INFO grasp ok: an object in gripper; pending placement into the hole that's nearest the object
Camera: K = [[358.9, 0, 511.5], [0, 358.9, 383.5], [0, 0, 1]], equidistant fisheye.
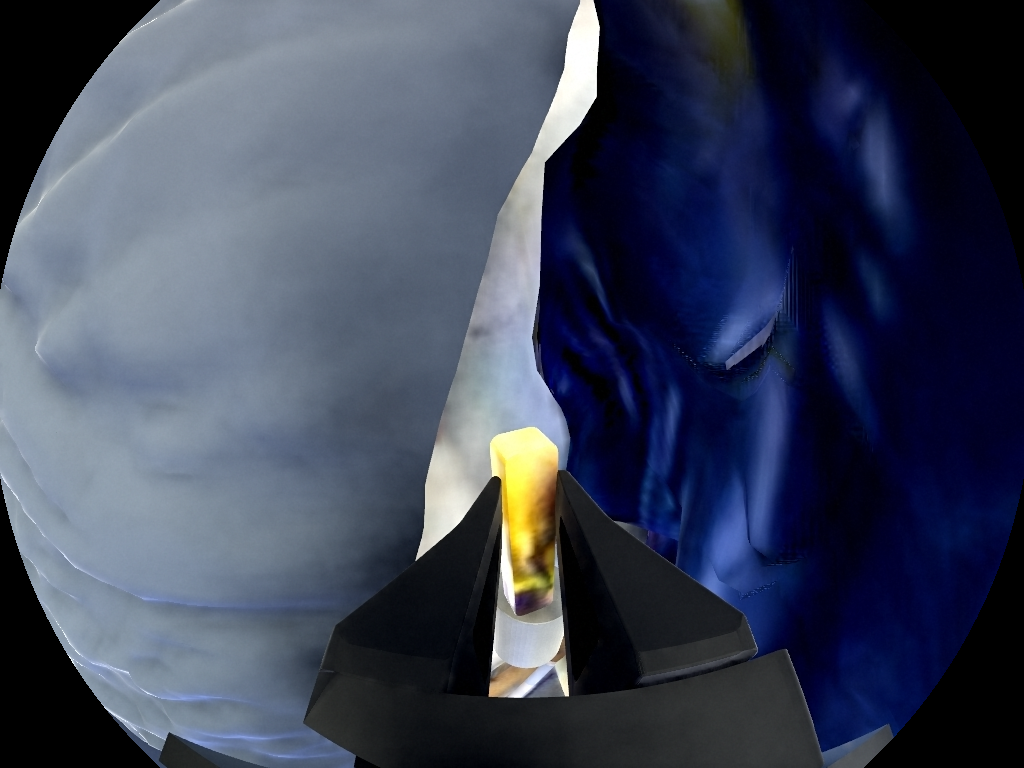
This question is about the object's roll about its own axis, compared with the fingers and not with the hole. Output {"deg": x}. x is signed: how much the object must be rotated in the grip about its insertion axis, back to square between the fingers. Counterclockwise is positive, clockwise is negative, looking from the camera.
{"deg": -24}
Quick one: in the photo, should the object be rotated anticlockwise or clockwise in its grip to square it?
It should be rotated clockwise in its grip.
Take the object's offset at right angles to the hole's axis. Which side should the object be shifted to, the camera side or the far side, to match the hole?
The far side, 10.4 mm.
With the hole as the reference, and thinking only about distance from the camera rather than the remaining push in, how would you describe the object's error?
Closer to the camera than the target
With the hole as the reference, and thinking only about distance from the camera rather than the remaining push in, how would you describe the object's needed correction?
Further from the camera
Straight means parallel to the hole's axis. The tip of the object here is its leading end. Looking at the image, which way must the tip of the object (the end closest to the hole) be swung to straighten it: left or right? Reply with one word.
left
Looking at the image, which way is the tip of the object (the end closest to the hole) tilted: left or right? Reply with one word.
right
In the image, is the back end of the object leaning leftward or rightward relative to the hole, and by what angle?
Leftward, 5°
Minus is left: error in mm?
-1.9 mm
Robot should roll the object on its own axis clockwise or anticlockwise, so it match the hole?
clockwise
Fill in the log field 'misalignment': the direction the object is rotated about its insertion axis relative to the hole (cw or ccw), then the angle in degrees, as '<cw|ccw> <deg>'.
ccw 13
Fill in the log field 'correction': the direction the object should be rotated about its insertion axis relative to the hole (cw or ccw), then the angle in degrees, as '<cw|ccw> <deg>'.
cw 13
